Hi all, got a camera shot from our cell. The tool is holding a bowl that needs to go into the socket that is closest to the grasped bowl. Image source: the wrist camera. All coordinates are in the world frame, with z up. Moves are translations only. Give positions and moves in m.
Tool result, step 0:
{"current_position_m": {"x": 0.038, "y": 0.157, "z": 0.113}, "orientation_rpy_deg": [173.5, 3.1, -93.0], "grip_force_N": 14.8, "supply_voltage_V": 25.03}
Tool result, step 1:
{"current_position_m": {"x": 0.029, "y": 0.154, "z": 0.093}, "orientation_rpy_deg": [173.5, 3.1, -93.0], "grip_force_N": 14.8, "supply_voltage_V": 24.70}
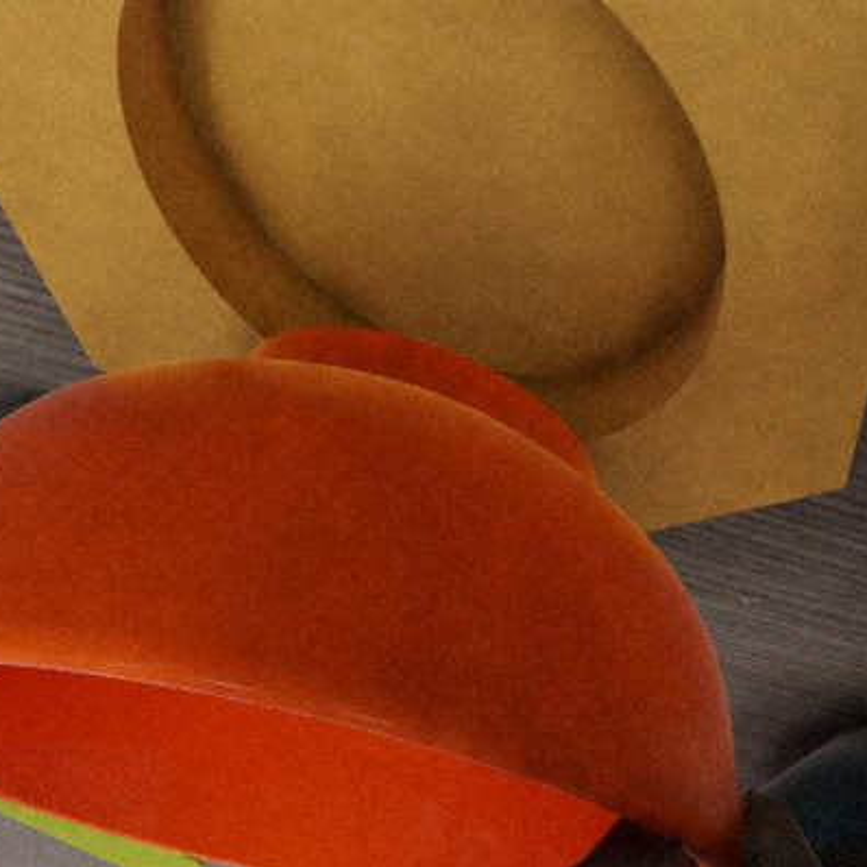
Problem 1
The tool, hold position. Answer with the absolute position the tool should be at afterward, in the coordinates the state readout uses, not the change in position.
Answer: {"x": 0.029, "y": 0.154, "z": 0.093}
